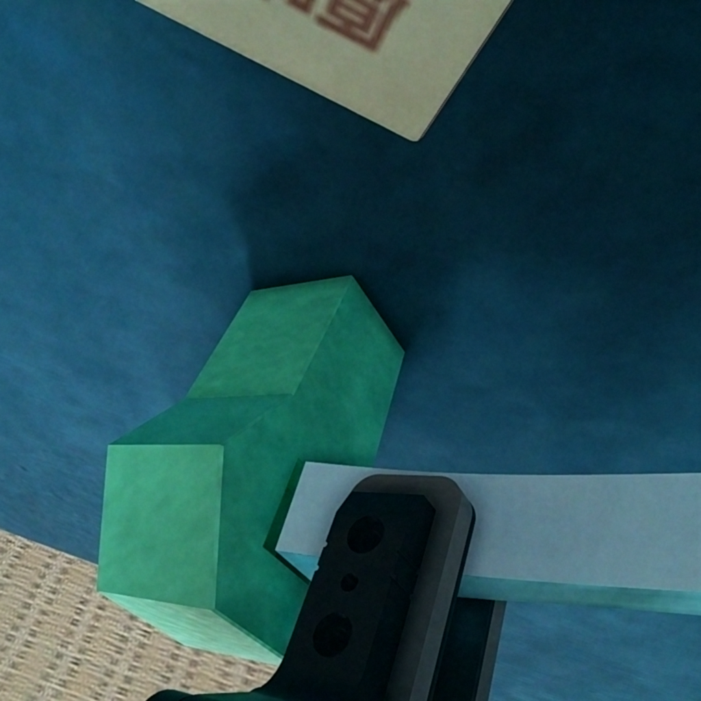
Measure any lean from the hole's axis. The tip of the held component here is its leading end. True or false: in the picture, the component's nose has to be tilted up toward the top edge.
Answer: True
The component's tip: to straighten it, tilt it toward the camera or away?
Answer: Away, by 1.9°.
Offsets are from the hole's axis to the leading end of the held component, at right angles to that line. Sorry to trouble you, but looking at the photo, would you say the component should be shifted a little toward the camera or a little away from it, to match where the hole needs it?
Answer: away
